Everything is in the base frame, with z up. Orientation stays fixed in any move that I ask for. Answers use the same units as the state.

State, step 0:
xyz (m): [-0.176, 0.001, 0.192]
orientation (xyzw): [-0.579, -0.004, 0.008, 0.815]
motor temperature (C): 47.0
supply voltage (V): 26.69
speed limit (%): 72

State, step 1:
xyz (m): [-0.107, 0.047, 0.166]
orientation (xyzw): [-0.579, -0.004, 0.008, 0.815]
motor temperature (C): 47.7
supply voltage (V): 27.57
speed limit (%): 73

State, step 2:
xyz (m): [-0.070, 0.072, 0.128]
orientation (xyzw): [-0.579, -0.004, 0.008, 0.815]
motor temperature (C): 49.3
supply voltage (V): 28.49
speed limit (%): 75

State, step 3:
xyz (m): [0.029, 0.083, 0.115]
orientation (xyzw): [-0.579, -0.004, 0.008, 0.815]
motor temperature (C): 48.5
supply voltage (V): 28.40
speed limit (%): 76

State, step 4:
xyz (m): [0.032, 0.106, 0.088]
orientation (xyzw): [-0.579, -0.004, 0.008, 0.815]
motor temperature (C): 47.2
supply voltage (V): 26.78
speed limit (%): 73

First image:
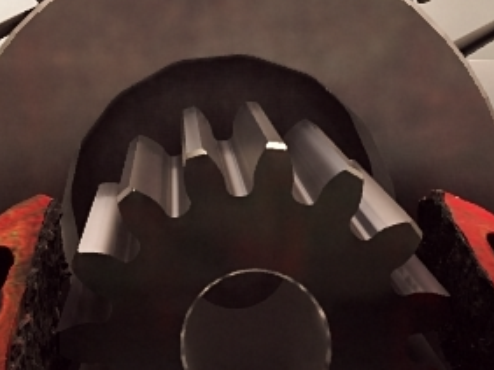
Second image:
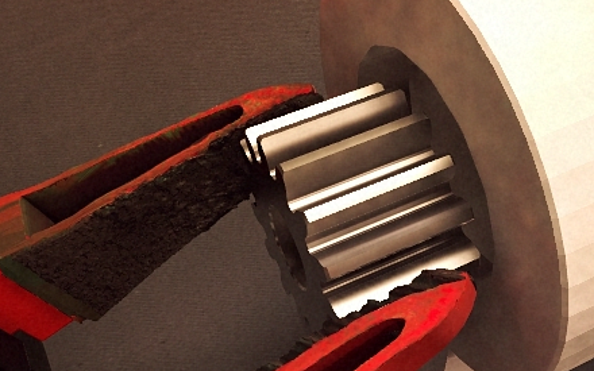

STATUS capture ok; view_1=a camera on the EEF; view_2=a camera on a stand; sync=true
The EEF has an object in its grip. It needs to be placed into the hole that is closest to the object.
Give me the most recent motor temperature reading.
47.2 C
